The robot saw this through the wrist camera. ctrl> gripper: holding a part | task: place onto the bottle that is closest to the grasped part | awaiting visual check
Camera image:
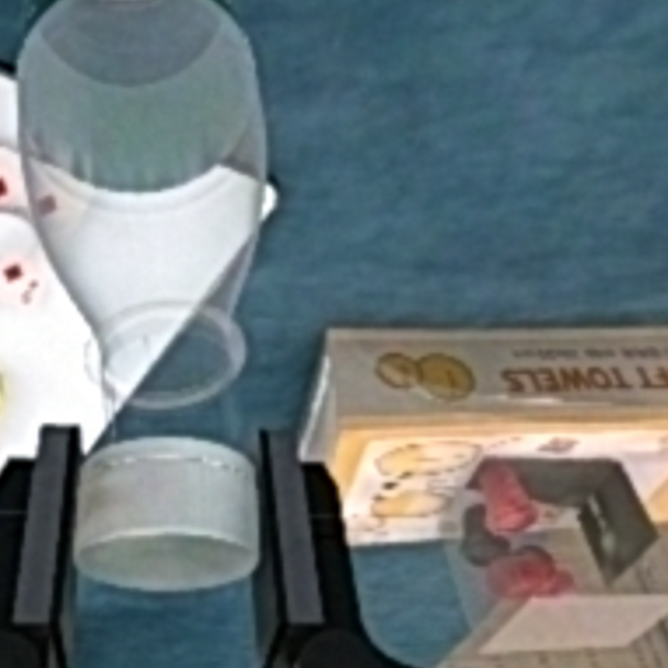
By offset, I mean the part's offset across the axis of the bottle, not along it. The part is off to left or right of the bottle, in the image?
Left
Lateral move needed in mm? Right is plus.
1.7 mm
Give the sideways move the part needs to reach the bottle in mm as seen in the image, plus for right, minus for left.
+1.7 mm
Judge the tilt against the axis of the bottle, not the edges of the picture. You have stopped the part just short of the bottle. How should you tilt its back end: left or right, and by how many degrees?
Right, 6.0°
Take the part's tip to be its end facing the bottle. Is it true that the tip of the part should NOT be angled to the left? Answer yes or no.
no
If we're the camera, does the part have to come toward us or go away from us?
toward us
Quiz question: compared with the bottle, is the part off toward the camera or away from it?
Away from it
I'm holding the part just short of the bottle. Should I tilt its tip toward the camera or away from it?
Away from the camera.
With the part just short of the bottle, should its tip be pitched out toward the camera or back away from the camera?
Back away from the camera
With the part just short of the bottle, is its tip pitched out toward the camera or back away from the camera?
Out toward the camera
